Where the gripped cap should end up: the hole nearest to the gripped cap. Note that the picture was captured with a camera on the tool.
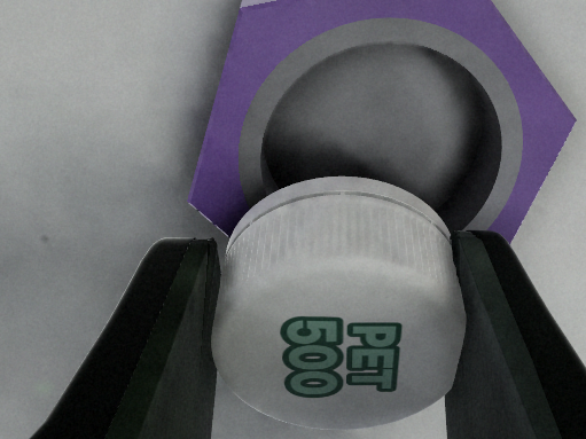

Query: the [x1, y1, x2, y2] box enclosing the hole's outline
[260, 42, 501, 264]
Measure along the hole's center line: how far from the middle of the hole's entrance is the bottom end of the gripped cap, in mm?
3.8 mm
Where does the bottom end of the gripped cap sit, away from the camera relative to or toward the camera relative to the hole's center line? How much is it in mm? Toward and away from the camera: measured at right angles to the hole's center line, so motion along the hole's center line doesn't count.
Away, 11.9 mm
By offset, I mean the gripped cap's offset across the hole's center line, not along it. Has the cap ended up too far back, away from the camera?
Yes
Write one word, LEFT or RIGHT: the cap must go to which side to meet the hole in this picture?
RIGHT
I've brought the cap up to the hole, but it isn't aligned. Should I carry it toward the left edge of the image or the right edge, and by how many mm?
The right edge, 8.5 mm
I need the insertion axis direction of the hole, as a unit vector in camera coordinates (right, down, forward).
[-0.10, -0.45, 0.89]
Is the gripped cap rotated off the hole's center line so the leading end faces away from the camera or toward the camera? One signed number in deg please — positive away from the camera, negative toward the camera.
-8.2
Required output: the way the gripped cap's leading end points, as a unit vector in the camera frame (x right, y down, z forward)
[-0.02, -0.59, 0.81]
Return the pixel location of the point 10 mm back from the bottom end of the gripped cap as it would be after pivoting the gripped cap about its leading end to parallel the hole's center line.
(348, 317)
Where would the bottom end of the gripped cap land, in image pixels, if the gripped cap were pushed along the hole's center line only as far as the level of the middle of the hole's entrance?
(338, 253)
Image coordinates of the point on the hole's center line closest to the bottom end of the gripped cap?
(387, 175)
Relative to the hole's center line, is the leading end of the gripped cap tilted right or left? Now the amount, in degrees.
Right, 6.4°
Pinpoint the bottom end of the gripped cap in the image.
(341, 269)
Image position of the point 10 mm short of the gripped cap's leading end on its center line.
(341, 327)
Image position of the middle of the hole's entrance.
(383, 162)
